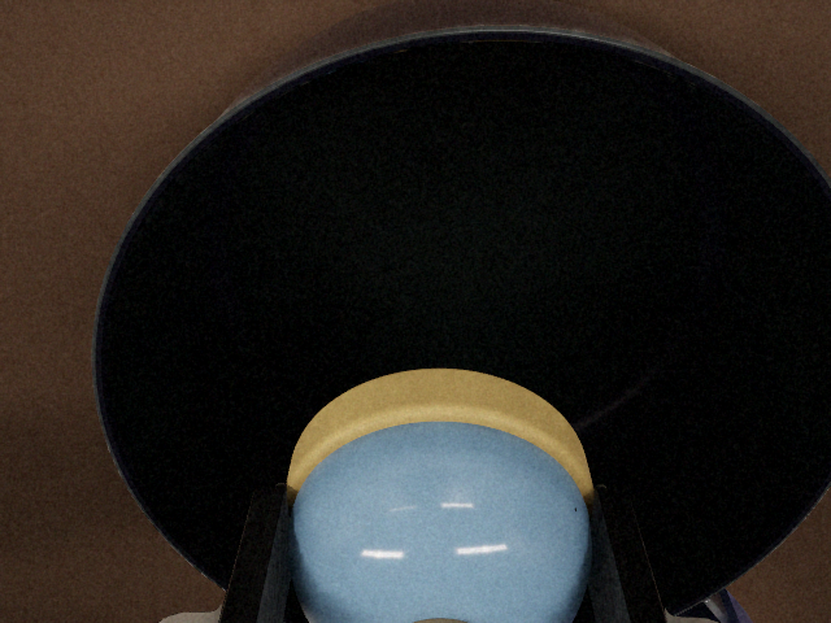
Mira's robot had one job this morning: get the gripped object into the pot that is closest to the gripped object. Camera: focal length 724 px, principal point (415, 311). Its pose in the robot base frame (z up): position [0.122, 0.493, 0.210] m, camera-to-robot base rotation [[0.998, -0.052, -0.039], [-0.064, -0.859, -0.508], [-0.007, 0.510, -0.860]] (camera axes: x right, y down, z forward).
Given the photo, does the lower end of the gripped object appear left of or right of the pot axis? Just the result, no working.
Left
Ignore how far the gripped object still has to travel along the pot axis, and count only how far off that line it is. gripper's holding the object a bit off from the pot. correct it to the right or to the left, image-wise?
to the right
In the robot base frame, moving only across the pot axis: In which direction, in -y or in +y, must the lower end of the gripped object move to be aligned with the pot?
+y
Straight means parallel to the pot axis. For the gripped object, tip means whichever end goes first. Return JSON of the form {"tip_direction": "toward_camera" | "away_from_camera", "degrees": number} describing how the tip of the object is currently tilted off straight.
{"tip_direction": "toward_camera", "degrees": 2.1}
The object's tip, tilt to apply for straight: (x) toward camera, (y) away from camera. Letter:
y
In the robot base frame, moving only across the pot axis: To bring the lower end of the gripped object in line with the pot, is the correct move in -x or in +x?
+x
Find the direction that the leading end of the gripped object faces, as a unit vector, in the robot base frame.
[0.01, 0.04, -1.00]
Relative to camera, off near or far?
Far
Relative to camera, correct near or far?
Near
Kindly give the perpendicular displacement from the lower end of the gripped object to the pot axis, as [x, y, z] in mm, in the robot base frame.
[9.8, 8.5, 0.0]
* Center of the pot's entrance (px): (479, 427)
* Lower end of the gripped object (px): (438, 484)
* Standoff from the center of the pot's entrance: 8.3 mm
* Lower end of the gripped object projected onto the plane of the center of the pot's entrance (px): (437, 458)
